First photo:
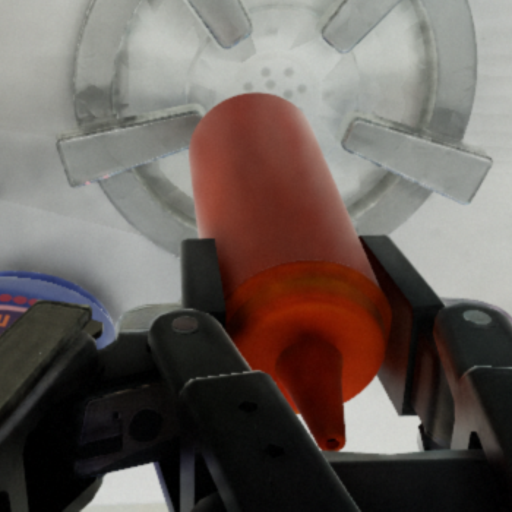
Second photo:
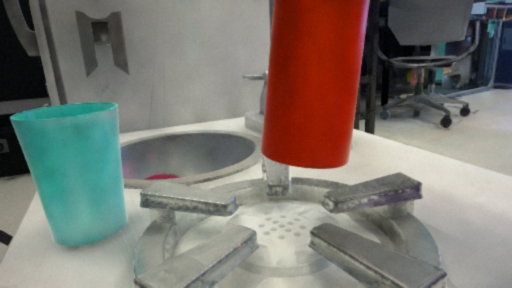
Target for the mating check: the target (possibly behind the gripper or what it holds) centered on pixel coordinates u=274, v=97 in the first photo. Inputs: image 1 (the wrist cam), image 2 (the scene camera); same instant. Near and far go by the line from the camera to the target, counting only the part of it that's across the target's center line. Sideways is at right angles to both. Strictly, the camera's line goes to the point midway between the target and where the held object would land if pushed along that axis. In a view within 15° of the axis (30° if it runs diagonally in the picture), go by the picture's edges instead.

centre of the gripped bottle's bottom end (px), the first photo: (251, 150)
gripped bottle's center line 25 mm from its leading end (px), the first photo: (261, 191)
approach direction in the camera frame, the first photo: [0.02, -0.40, 0.91]
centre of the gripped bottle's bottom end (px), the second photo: (303, 156)
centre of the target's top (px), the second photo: (280, 225)
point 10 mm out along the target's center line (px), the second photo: (279, 206)
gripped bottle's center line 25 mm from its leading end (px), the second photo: (310, 95)
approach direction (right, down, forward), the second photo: [0.05, 0.96, 0.28]
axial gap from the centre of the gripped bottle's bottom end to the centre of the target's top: 35.5 mm
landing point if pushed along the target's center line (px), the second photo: (305, 234)
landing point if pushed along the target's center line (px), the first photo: (239, 118)

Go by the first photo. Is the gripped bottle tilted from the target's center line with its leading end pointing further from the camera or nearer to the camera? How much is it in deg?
7.7° nearer

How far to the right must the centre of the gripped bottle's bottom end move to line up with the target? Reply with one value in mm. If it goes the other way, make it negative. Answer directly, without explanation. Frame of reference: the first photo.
12.9
